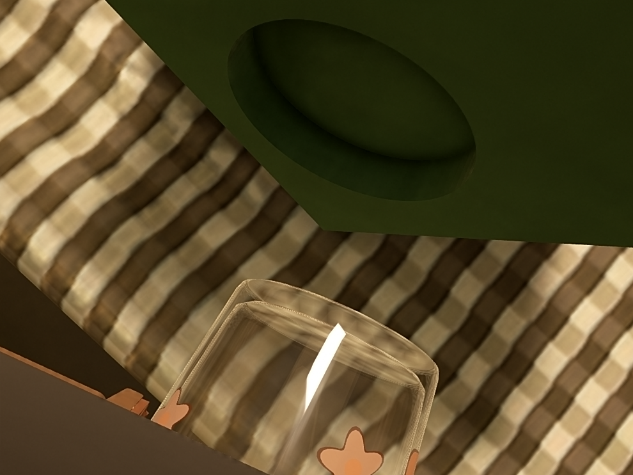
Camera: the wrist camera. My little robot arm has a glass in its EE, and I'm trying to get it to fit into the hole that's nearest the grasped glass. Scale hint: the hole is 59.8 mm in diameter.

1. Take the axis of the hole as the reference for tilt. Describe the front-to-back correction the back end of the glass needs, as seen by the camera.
Leaning toward the camera

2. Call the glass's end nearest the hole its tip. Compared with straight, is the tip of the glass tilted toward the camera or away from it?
The tip is tilted 6° toward the camera.

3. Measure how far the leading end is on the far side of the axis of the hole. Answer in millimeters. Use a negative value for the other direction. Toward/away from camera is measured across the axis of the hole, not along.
32

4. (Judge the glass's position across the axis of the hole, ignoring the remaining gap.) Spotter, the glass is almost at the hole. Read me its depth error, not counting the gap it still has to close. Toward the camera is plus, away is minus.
-32 mm

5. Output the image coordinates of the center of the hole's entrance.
(347, 122)

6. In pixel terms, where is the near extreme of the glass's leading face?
(356, 307)

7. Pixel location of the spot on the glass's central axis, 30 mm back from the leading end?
(288, 440)

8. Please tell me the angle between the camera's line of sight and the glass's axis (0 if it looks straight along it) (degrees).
79°

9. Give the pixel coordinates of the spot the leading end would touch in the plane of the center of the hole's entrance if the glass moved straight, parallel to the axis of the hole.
(390, 214)

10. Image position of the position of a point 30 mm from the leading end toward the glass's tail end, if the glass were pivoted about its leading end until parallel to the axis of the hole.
(288, 439)
